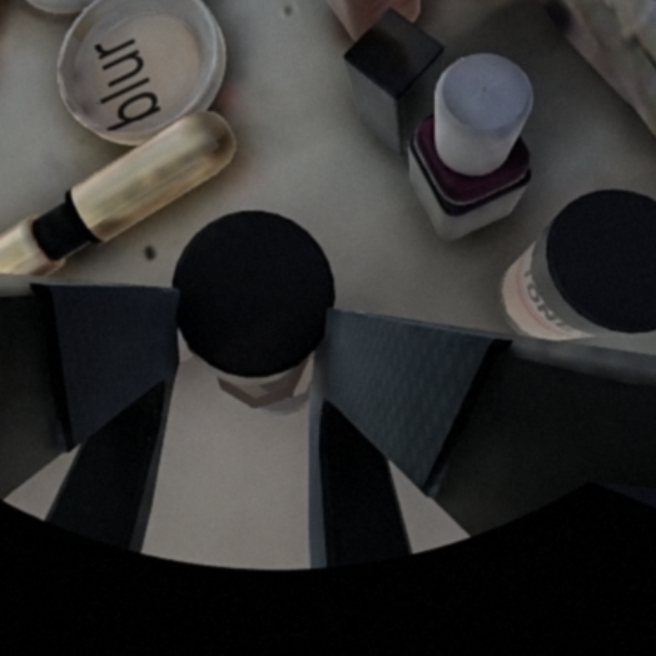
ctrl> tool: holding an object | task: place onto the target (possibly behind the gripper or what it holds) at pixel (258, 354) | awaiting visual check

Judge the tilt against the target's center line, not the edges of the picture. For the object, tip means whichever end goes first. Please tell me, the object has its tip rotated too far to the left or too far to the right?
Too far to the left.
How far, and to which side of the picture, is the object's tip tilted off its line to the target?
14.6° to the left
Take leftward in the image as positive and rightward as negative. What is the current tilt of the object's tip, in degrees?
14.6°
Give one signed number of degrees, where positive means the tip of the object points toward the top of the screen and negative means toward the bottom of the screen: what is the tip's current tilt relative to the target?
-5.0
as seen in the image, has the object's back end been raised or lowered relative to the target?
it's been raised.
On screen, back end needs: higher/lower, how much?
Lower, 5.0°
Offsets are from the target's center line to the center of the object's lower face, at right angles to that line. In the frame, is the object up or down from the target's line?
It's up from the line in the frame.
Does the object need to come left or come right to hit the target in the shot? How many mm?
Left, 0.9 mm
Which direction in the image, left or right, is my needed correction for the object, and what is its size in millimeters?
Left, 0.9 mm
